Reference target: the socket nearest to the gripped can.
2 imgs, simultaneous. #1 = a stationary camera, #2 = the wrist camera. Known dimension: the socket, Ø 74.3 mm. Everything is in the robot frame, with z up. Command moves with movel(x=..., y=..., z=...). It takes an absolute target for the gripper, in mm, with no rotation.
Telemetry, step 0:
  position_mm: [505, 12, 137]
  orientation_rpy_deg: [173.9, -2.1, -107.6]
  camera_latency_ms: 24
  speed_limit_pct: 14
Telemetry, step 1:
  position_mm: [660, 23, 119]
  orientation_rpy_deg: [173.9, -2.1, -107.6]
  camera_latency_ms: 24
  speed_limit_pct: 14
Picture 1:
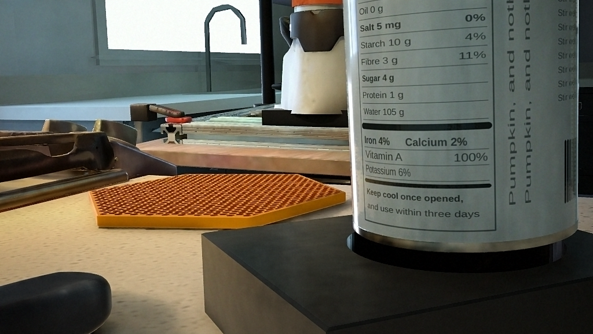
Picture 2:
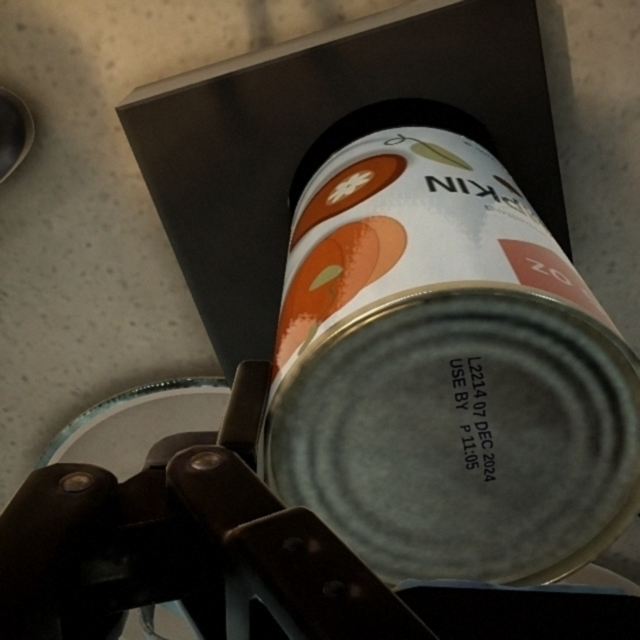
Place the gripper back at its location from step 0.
movel(x=505, y=12, z=137)
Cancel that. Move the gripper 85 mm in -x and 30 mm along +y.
movel(x=575, y=53, z=119)
